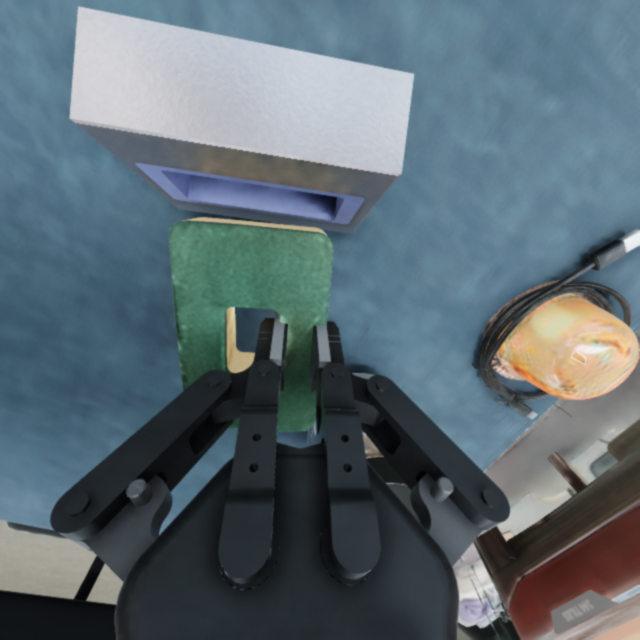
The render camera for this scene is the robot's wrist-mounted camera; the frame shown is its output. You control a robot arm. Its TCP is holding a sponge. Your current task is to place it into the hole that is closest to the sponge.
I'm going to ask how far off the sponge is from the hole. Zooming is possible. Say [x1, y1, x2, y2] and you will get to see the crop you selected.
[70, 70, 450, 450]
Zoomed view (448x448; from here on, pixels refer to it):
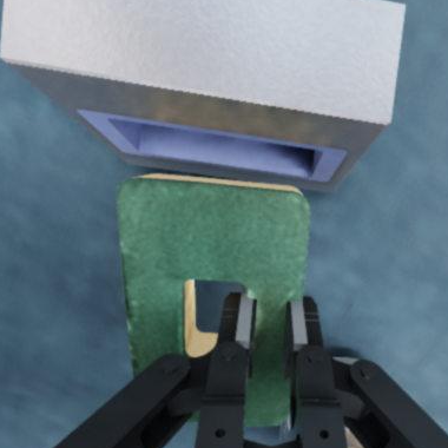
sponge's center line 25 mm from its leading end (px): (220, 243)
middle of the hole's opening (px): (223, 151)

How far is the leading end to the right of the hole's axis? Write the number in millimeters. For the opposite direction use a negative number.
0.5

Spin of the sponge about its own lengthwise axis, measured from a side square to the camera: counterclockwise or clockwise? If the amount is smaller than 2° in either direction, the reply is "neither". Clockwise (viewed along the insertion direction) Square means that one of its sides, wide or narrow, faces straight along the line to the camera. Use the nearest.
counterclockwise
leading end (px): (221, 181)

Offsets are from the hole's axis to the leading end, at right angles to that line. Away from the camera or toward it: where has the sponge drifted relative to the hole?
Away from it
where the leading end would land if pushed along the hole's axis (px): (224, 155)
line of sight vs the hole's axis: 72°

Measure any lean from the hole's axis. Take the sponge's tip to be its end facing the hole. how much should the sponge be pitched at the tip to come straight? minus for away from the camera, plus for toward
-18°
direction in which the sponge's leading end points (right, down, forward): [0.10, -0.93, -0.37]
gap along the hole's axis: 10.4 mm
